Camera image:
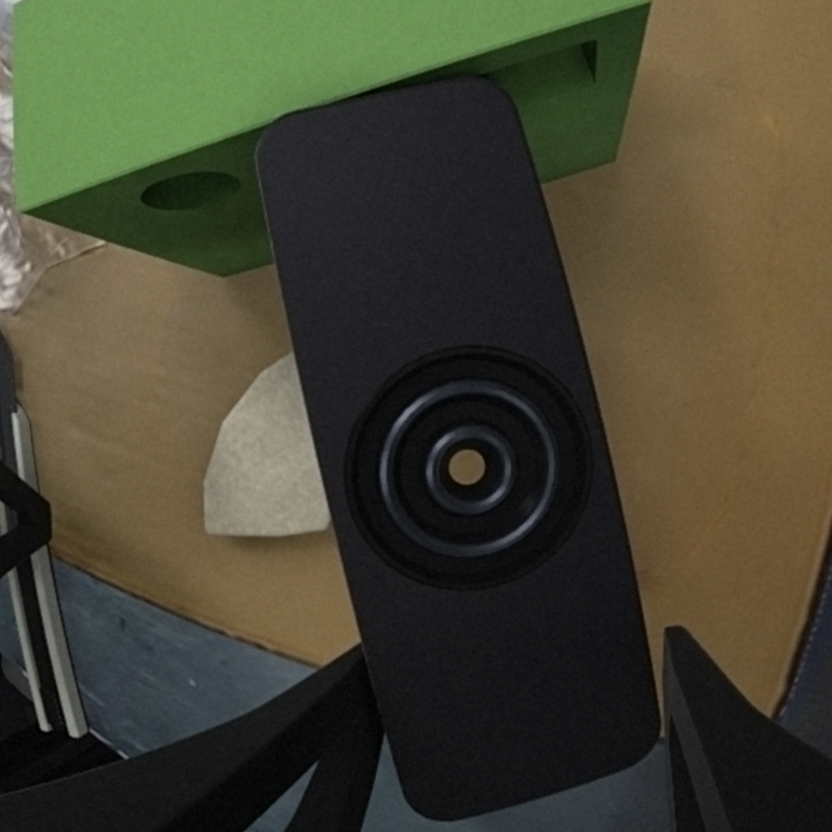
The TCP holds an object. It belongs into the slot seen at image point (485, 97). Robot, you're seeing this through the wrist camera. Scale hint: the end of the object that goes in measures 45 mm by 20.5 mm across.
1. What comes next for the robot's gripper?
Roll the object 16° counterclockwise, as seen from its tail end. Shift the object 20.1 mm right and 12.7 mm away from the camera. Then slide it straight in.

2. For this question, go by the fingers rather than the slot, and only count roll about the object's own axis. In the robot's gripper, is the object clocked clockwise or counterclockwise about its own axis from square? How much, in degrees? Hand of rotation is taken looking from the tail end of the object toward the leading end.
Clockwise, 19°

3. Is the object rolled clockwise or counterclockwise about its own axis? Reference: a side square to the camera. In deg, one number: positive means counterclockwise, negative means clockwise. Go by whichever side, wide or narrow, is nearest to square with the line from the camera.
-7
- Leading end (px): (376, 111)
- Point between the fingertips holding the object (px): (522, 664)
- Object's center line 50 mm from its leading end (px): (445, 391)
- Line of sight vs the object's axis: 68°
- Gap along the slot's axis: 2.0 mm
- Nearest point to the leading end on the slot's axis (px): (488, 106)
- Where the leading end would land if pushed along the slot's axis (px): (374, 101)
